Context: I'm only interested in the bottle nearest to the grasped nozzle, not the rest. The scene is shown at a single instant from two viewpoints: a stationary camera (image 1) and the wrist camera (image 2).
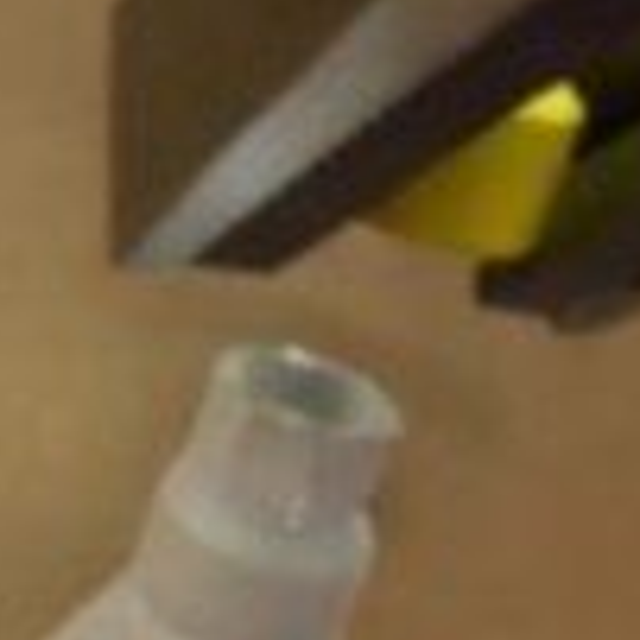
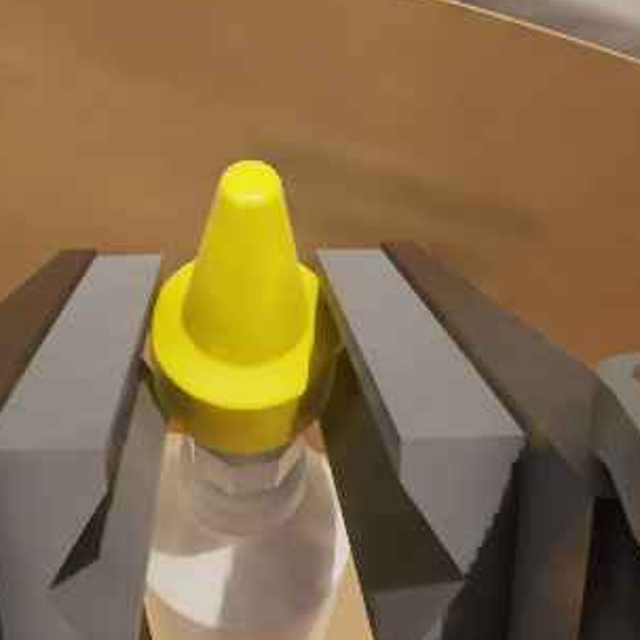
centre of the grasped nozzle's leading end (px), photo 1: (400,203)
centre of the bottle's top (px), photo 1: (309,390)
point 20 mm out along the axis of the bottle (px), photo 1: (394,152)
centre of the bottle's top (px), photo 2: (245,415)
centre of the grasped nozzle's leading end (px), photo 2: (243,376)
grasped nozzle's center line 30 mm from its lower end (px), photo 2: (249,208)
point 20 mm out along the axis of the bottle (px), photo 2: (247,331)
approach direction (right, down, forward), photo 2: [-0.06, 0.47, 0.88]
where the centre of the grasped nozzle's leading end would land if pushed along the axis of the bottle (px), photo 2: (241,445)
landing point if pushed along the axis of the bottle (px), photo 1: (324,415)
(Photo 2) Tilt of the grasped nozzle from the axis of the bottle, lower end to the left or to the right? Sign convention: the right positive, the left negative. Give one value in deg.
0
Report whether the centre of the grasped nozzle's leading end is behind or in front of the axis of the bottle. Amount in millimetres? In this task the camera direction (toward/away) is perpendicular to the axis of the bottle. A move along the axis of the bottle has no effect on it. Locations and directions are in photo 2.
in front, 4.4 mm
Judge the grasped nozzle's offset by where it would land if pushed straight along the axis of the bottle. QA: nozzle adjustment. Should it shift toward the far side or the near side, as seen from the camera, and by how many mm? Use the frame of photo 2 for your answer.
Far side, 4.4 mm
